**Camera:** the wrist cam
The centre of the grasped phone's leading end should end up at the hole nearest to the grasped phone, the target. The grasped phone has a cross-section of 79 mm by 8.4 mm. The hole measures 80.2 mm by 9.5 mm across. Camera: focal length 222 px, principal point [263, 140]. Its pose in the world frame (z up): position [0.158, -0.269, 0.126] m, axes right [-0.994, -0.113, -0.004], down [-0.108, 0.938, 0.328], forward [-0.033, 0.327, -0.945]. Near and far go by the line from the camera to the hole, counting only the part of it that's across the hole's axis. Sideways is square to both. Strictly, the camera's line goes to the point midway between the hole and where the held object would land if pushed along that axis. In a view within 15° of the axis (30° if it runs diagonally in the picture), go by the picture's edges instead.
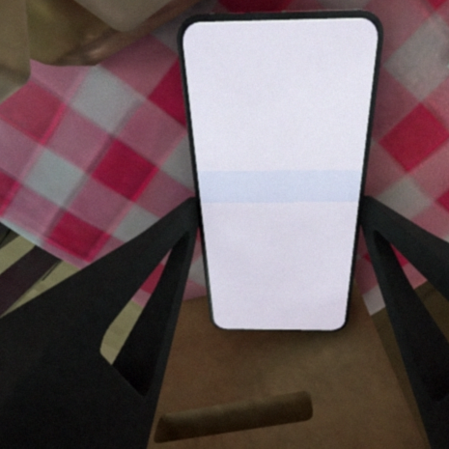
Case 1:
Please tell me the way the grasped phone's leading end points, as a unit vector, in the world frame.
[-0.13, 0.99, 0.05]

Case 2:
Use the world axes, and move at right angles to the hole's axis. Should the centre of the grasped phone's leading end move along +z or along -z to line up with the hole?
+z

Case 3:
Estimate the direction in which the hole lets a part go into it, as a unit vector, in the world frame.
[-0.40, 0.92, 0.00]

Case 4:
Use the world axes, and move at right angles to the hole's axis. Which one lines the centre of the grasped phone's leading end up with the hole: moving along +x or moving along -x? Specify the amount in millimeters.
+x, 25.7 mm

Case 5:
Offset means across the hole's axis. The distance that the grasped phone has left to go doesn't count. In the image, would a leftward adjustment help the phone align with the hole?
Yes

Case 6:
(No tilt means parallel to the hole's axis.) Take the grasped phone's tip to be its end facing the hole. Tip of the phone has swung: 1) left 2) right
1

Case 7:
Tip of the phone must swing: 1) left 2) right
2

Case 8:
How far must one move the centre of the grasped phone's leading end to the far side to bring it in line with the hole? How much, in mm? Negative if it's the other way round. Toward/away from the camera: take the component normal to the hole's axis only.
-9.4

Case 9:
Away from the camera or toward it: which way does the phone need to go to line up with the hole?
toward

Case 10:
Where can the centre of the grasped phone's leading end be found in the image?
[278, 325]

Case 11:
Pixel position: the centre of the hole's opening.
[231, 417]

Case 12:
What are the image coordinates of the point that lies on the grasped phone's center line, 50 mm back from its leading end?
[278, 256]

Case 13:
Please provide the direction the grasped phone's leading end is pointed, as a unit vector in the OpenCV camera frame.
[0.02, 0.96, 0.28]

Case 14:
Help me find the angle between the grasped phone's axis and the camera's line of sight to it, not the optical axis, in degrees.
33.7°

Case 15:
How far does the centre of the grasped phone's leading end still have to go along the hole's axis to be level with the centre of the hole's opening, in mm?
8.6 mm

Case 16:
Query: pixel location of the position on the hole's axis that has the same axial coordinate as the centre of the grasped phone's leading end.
[225, 407]

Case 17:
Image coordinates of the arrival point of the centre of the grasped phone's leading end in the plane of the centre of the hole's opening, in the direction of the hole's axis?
[282, 334]

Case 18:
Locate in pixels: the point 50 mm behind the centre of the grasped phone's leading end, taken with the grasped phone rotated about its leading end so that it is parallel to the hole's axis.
[252, 263]
